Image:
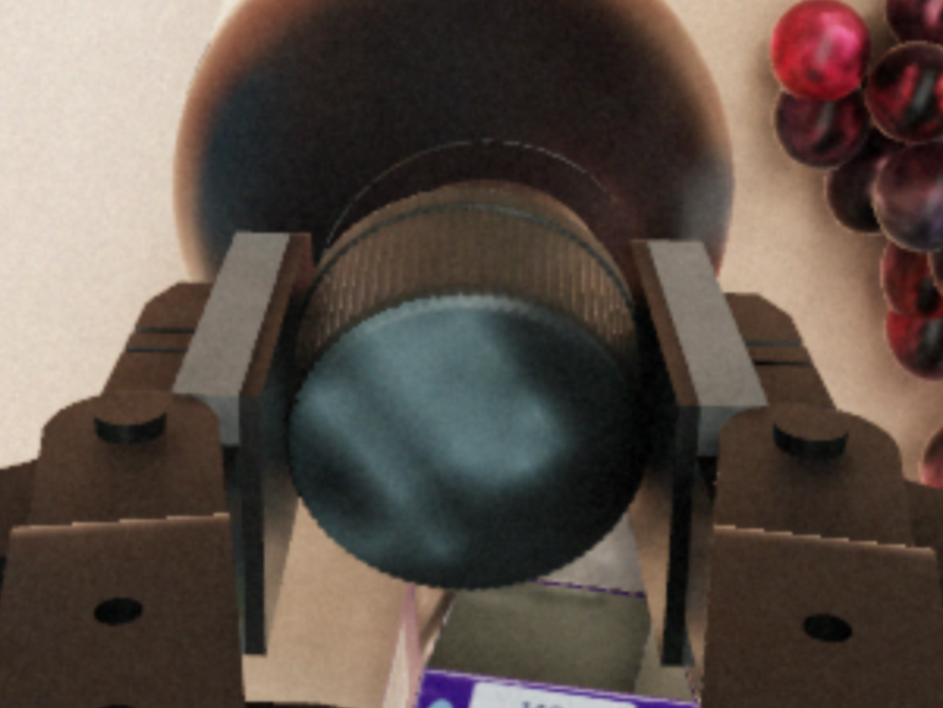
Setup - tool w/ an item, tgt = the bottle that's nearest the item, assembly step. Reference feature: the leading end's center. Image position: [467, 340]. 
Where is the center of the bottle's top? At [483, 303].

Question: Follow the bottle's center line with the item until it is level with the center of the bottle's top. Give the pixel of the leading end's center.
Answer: [459, 303]
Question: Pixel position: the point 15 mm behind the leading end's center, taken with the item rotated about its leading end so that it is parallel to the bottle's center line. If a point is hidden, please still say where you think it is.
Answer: [482, 409]
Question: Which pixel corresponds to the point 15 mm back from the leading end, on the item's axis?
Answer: [466, 435]
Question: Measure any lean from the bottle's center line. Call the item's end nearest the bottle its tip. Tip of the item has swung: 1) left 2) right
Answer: 2
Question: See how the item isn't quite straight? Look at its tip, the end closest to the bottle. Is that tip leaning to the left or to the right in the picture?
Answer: Right
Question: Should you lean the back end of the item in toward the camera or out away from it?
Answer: toward
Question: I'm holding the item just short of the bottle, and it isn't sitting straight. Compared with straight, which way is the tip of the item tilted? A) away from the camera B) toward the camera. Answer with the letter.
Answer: B
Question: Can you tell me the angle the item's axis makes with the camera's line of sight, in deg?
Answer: 31 degrees
